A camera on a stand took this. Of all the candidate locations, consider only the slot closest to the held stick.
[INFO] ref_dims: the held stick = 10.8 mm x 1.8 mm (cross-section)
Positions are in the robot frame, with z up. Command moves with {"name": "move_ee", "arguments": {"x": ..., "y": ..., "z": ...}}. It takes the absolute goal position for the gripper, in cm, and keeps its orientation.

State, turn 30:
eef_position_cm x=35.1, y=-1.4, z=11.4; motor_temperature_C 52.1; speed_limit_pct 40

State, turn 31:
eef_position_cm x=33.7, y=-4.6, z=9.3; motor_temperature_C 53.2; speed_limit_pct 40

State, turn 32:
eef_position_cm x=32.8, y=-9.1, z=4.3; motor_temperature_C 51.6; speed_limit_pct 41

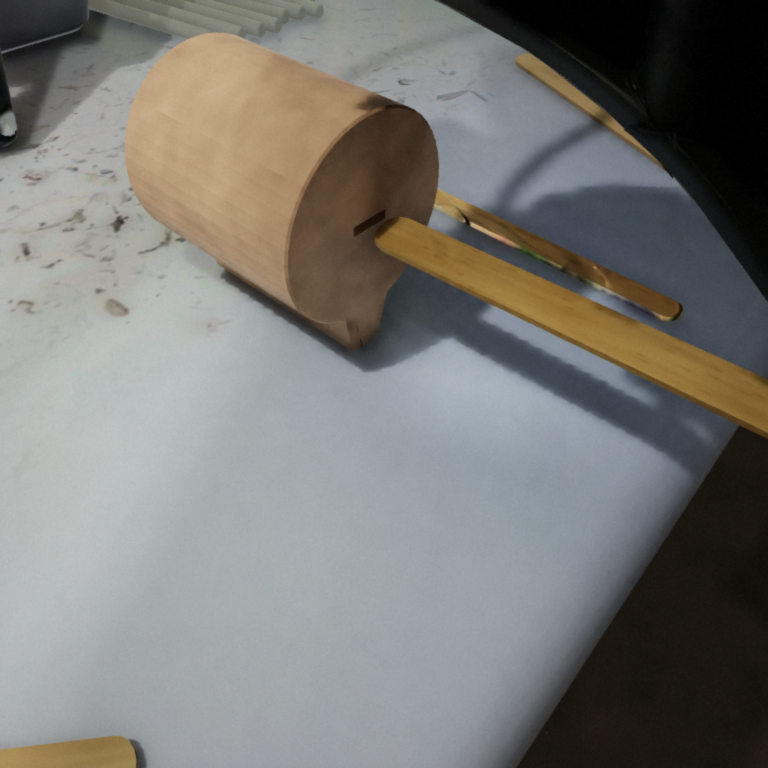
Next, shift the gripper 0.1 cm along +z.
{"name": "move_ee", "arguments": {"x": 32.8, "y": -9.1, "z": 4.4}}
